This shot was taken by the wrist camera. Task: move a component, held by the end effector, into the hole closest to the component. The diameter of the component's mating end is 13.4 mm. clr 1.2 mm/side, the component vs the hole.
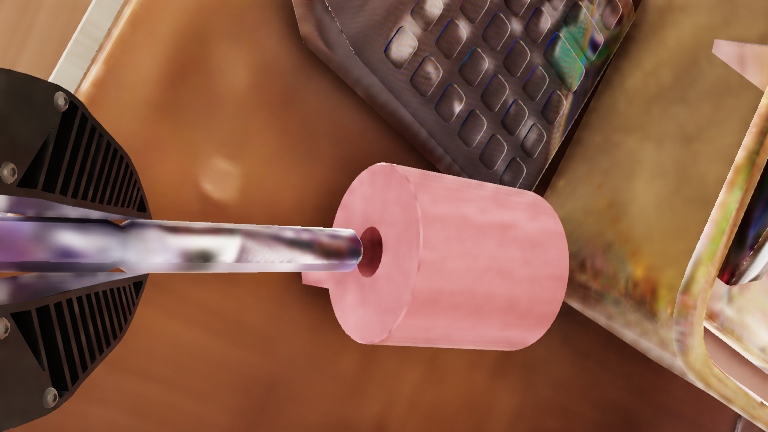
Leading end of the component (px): [356, 250]
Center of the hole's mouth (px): [369, 252]
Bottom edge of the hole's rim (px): [366, 277]
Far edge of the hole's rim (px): [356, 250]
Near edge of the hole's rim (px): [382, 253]
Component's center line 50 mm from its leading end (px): [197, 247]
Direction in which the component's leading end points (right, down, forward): [0.84, 0.04, 0.53]
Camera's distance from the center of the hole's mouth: 22.6 cm
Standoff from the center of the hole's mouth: 2 mm
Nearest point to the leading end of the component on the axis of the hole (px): [362, 251]
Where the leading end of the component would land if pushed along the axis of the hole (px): [363, 251]

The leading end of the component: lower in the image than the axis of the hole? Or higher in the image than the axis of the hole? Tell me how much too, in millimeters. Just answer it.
0 mm

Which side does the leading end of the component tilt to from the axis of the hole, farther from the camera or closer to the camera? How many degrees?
Farther, 1°

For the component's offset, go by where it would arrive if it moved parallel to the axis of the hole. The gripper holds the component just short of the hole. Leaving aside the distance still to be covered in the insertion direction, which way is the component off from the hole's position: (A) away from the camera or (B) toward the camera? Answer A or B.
A

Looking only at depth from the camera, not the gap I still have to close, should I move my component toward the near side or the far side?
Toward the near side.

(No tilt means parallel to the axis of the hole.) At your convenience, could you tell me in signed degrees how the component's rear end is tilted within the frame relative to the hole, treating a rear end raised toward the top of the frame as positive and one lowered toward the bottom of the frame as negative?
-5°
